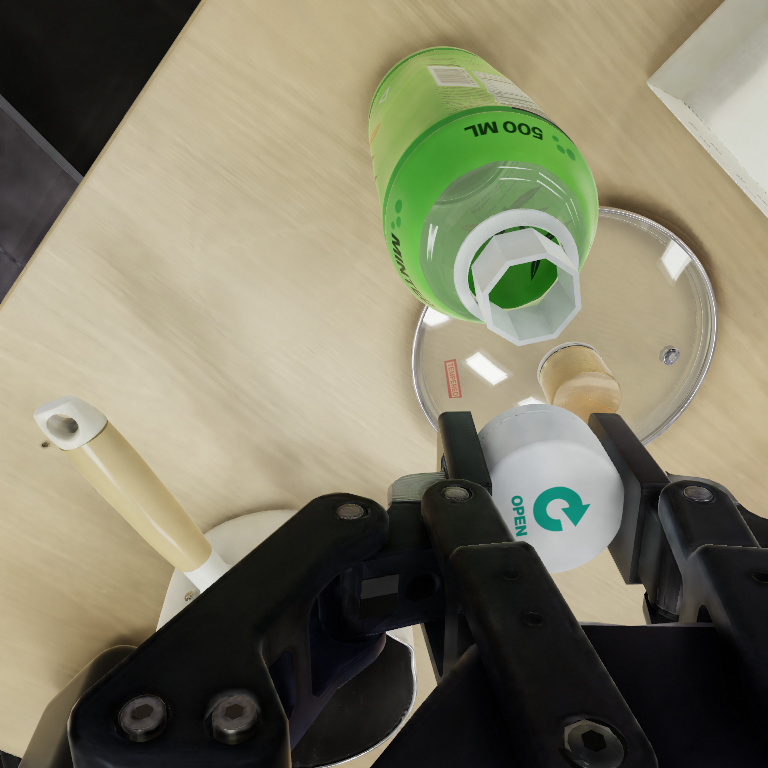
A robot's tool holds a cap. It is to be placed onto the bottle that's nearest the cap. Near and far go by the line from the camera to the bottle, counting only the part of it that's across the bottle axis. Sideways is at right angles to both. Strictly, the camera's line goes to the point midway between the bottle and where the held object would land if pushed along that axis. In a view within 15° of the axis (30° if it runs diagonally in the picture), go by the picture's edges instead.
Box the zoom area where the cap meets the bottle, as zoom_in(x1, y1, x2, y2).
zoom_in(298, 170, 768, 640)
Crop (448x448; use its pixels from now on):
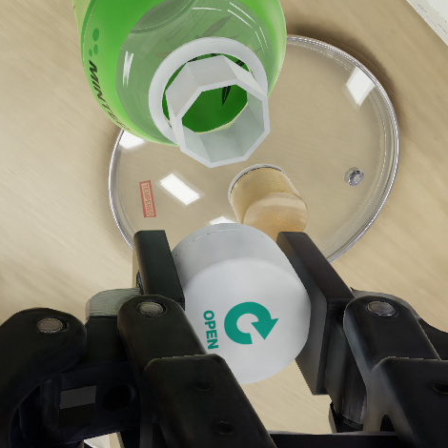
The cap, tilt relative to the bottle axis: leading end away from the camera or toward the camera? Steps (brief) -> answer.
Leading end at [223, 281]
20 mm back along its center line: [241, 322]
If it were straight, that would be at [245, 340]
The difference has a component of 15.8 px toward the camera
At about 3.58 px/mm, that's 15.8 / 3.58 = 4.4 mm
Its back end leans asin(4.4 / 20) = 13° that way, so its leading end points away from the camera
Answer: Away
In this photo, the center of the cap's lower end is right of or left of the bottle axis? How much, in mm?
14.7 mm left
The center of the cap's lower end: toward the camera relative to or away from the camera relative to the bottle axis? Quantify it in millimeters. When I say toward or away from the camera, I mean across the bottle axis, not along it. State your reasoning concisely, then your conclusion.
Leading end at [223, 281], bottle at [223, 125]
Gap along the axis ≈ 29.1 mm
Pushed straight on, it lands at [199, 215]
Its miss has a component of 73.9 px away from the camera
Scale that way ≈ 3.29 px/mm
Offset = 73.9 / 3.29 = 22.5 mm
Answer: 22.5 mm away
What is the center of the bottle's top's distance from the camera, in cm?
17.8 cm
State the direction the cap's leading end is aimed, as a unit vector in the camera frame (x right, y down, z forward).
[0.01, -0.32, 0.95]
